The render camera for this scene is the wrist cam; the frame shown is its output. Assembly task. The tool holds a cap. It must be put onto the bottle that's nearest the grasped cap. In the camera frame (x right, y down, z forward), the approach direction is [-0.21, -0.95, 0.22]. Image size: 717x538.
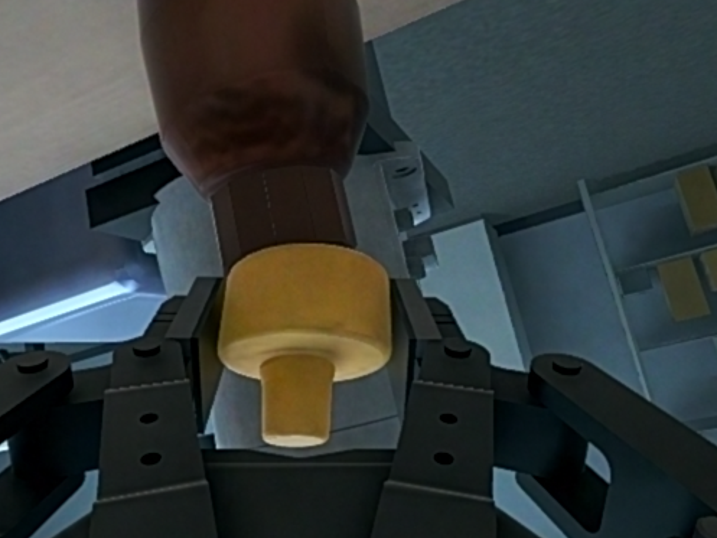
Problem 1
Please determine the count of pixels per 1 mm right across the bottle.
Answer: 3.9
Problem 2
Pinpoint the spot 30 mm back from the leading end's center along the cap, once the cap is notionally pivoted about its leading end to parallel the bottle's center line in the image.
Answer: (333, 399)
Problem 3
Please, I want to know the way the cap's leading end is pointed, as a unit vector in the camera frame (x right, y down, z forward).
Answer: [-0.01, -0.89, 0.45]
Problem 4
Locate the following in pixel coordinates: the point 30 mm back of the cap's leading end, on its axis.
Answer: (307, 397)
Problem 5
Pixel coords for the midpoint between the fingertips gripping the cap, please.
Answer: (306, 321)
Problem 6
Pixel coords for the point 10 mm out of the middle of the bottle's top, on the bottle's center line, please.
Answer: (297, 298)
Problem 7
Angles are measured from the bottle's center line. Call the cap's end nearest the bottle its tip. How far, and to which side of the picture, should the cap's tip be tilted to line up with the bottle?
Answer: 11° to the left
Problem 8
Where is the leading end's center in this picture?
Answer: (308, 278)
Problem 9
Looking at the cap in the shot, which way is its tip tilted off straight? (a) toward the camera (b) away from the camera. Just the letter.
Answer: b
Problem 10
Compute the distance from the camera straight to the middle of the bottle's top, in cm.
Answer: 16.0 cm
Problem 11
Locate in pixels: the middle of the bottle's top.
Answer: (289, 260)
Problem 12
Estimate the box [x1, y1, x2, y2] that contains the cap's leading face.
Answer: [228, 241, 388, 309]
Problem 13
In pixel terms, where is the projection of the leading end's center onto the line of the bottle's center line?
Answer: (294, 283)
